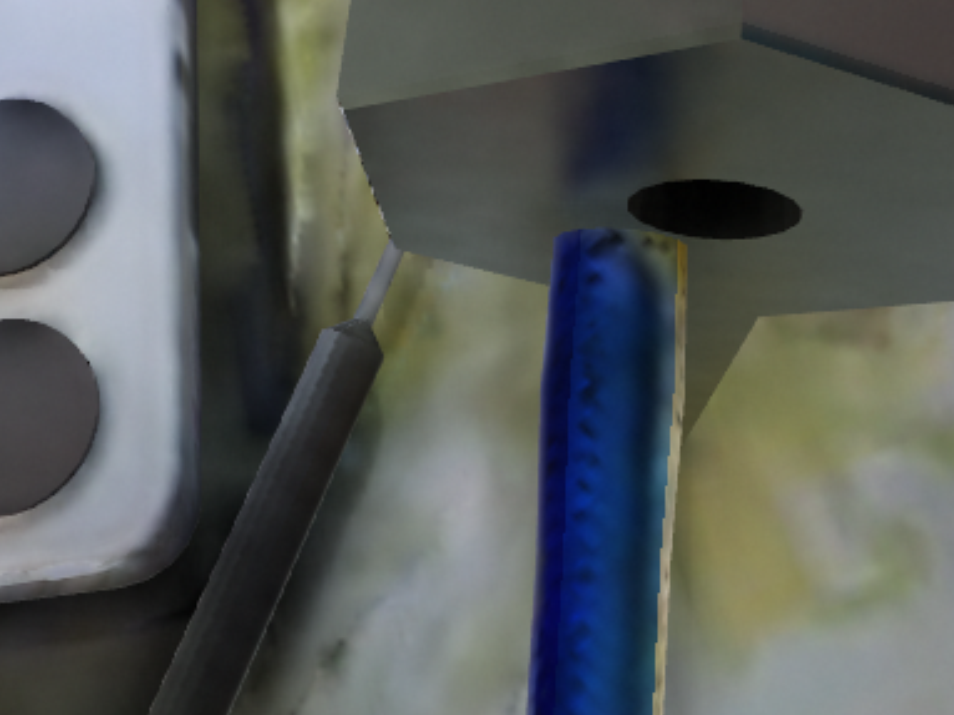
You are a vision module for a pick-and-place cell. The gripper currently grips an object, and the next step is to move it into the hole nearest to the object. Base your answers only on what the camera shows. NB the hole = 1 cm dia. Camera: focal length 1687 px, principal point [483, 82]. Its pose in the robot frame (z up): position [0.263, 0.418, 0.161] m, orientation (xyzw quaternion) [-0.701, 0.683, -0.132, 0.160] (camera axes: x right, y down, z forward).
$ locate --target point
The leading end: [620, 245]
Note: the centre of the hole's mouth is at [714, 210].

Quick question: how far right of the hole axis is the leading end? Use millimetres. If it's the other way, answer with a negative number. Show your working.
Leading end at [620, 245], hole at [714, 210]
Gap along the axis ≈ 1.3 mm
Pushed straight in, it lands at [621, 223]
Its miss has a component of 91.2 px left
Scale that way ≈ 17.15 px/mm
Offset = 91.2 / 17.15 = 5.3 mm
Answer: -5.3
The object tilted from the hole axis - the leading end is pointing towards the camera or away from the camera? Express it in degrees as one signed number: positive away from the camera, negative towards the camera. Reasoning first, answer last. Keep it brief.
If it were straight, the object would be seen about 72° from end-on
It's seen about 76° from end-on
Its back end leans 76 - 72 = 4° away from the camera, so its leading end points towards the camera
Answer: -4
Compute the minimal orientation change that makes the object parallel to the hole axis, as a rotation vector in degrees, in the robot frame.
[0, 5, -1]
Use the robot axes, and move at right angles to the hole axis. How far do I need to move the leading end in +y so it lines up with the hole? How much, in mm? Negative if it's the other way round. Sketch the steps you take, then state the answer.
Move right ≈ 5.3 mm, along [-0.07, -1.00, 0.05]
Move away from the camera ≈ -3.4 mm, along [0.00, -0.05, -1.00]
y: 5.3 × -1.0 + -3.4 × -0.05 = -5.1 mm
Answer: -5.1
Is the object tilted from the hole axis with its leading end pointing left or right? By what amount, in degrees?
Left, 1°
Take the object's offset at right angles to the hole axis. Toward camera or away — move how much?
3.4 mm toward the camera.
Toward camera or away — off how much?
3.4 mm away from the camera.
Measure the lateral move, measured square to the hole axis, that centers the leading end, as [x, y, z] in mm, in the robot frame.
[-0.3, -5.1, 3.6]
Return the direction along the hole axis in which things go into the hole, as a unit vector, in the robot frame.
[1.00, -0.07, 0.00]
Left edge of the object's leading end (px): [552, 241]
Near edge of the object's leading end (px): [619, 228]
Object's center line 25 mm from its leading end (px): [595, 690]
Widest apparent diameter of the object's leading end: 134 px
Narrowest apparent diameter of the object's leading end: 32 px
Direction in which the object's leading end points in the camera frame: [0.08, -0.94, 0.33]
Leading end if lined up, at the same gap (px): [712, 232]
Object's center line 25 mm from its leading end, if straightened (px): [588, 688]
